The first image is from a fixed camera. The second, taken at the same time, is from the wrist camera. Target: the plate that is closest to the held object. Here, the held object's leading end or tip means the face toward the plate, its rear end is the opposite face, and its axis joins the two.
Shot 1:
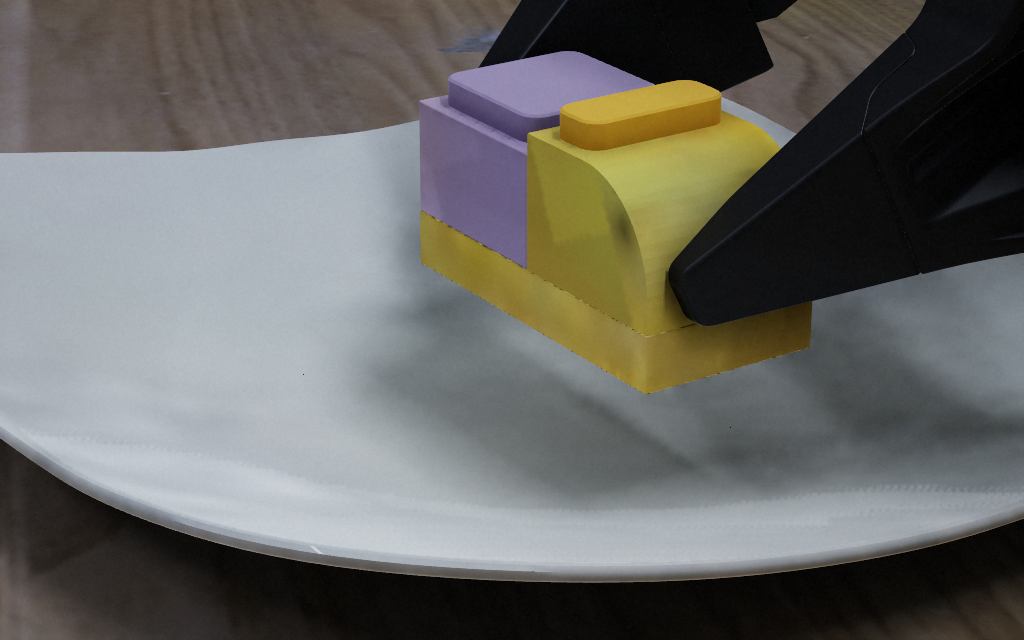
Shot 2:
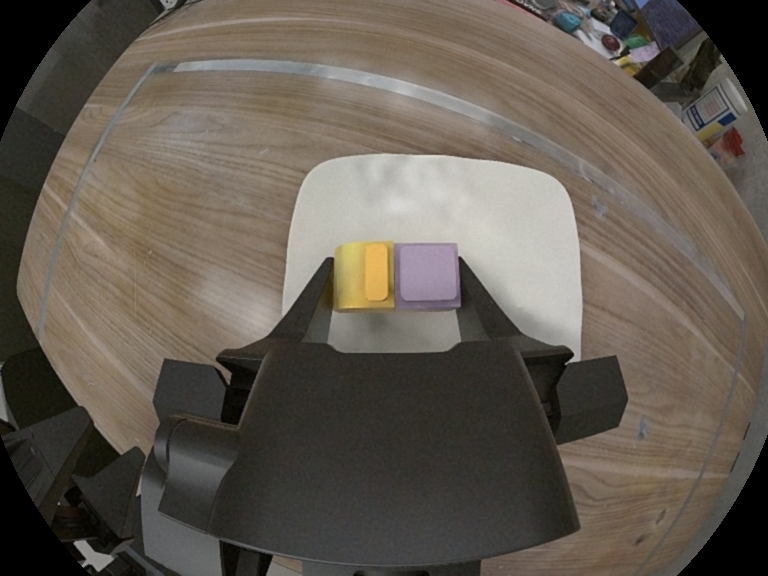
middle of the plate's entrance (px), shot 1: (547, 307)
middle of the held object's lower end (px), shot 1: (607, 304)
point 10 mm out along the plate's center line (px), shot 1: (550, 254)
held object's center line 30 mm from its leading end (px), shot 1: (610, 128)
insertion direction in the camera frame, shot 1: [-0.05, 0.94, 0.34]
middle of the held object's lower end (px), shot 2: (393, 285)
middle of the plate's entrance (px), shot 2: (447, 305)
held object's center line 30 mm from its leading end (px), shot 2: (394, 274)
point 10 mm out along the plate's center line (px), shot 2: (450, 305)
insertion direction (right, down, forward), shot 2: [0.02, 0.09, 1.00]
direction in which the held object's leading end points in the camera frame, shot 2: [0.03, 0.16, 0.99]
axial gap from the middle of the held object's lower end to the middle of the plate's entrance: 13.7 mm
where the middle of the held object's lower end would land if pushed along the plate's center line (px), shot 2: (393, 287)
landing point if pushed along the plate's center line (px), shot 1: (602, 382)
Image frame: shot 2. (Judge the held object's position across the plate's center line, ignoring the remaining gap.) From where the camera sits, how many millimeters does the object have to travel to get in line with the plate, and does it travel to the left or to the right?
33.9 mm, to the right
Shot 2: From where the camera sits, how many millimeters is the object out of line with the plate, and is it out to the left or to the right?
33.9 mm, to the left
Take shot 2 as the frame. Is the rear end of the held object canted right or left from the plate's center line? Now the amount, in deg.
left, 1°
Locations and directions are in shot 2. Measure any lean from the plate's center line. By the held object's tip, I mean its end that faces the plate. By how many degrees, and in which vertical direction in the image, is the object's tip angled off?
4° down
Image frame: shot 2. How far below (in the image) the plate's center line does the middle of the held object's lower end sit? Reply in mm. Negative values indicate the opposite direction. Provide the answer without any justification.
-11.9
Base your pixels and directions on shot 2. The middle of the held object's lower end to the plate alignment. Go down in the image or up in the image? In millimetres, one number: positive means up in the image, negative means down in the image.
-11.9
